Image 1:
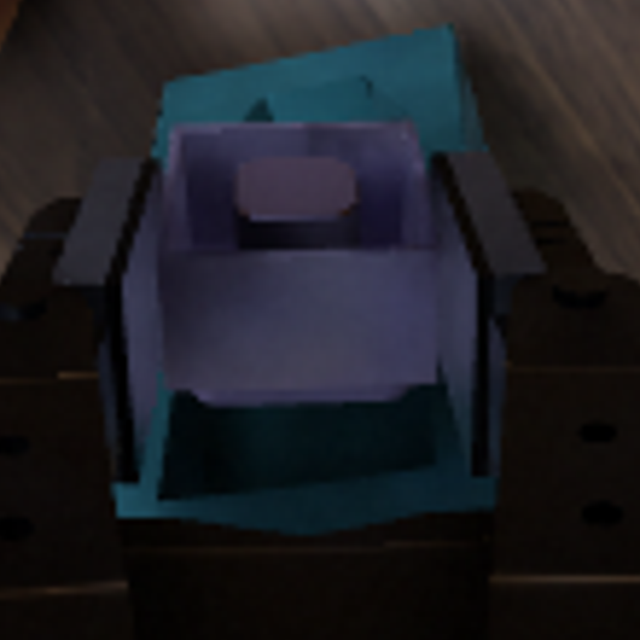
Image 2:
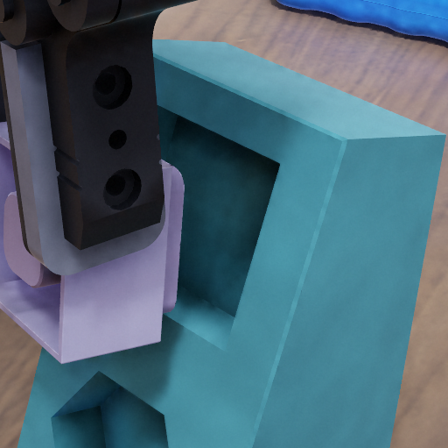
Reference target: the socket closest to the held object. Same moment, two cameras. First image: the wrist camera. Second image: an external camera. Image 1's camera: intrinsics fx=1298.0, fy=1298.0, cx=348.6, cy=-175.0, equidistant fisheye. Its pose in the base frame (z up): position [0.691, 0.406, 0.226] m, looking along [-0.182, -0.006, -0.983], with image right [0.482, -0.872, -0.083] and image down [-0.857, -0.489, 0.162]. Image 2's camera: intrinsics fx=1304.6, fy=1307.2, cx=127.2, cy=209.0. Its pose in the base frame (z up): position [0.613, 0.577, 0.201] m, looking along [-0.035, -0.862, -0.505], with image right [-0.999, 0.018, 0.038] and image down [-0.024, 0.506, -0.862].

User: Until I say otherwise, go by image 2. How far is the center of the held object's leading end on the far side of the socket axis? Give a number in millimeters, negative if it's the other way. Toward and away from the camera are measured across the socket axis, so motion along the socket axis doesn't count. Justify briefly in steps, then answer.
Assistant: Image 2: leading end at (141, 220), socket at (178, 219)
Image 1: leading end at (300, 339), socket at (297, 380)
Let g be the gap along the axis, d the offset away from image 2's camera, and s the offset downward in image 2
s ≈ -0.6 mm
In image 2 it looks 6.6 mm out along the axis: 0.66 g + 0.76 d = 6.6
In image 1 it looks 2.4 mm across the axis (right is positive): 0.99 d - 0.13 s = 2.4
Solving: g = 7.3 mm, d = 2.3 mm
Answer: 2.3
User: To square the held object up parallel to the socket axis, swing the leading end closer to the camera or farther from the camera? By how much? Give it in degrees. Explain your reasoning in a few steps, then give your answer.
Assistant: If it were straight, the held object would be seen about 43° from end-on
It's seen about 60° from end-on
Its back end leans 60 - 43 = 17° farther from the camera, so its leading end points closer to the camera
Answer: 17 degrees farther
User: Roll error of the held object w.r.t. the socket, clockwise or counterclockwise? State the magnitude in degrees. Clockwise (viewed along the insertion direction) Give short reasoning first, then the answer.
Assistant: Across its leading end, its midline runs from (136, 288) to (145, 148)
Matched to the socket, that would run from (133, 285) to (148, 150)
So it's rolled about 5° counterclockwise
Answer: 5 degrees counterclockwise
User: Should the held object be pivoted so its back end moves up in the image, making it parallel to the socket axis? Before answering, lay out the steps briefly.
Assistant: Leading end at (141, 220)
20 mm back along its center line: (40, 236)
If it were straight, that would be at (60, 228)
The difference has a component of 6.1 px down in the image
At about 5.95 px/mm, that's 6.1 / 5.95 = 1.0 mm
Its back end leans asin(1.0 / 20) = 3° that way, so its leading end points up in the image
Answer: yes
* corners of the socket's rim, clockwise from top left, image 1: (185, 304), (425, 265), (435, 466), (156, 501)
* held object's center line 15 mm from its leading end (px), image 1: (297, 244)
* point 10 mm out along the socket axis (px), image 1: (276, 332)
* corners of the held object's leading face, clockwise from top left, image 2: (107, 127), (186, 172), (176, 317), (100, 261)
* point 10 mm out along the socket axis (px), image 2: (140, 223)
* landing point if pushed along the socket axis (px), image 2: (168, 217)
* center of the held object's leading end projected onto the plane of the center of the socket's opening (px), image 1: (315, 374)
